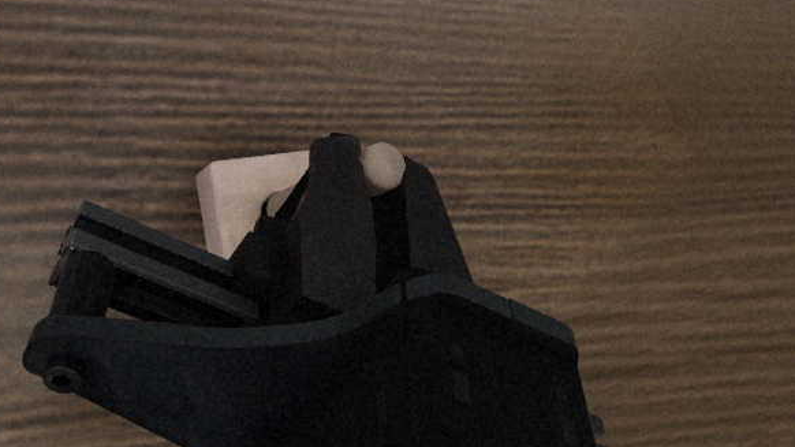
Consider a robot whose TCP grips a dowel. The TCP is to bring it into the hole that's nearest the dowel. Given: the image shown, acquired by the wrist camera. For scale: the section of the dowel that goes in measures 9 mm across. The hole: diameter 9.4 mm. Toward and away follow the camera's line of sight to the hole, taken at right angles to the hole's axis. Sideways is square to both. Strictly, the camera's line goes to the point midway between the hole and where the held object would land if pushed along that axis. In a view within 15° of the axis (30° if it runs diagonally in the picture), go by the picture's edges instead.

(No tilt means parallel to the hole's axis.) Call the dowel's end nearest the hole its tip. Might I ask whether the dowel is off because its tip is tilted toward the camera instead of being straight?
Yes
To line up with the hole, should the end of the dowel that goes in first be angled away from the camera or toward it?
away
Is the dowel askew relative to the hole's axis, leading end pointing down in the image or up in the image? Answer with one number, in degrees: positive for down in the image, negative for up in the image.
0.2
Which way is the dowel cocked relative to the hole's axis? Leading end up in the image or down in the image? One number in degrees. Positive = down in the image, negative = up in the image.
0.2
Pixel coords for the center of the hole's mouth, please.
(282, 212)
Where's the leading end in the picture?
(284, 211)
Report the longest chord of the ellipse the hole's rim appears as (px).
43 px
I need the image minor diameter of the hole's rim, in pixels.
40 px
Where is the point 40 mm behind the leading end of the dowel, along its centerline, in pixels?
(361, 173)
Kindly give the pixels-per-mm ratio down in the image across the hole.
4.3
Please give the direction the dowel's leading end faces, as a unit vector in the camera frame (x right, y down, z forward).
[-0.39, 0.19, 0.90]
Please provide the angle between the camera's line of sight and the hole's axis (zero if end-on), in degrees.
19.6°
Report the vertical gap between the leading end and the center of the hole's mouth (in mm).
3 mm
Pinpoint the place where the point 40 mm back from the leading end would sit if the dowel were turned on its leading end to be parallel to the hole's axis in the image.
(348, 180)
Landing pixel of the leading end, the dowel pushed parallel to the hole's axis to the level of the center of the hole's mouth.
(280, 213)
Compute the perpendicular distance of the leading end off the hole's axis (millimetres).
0 mm
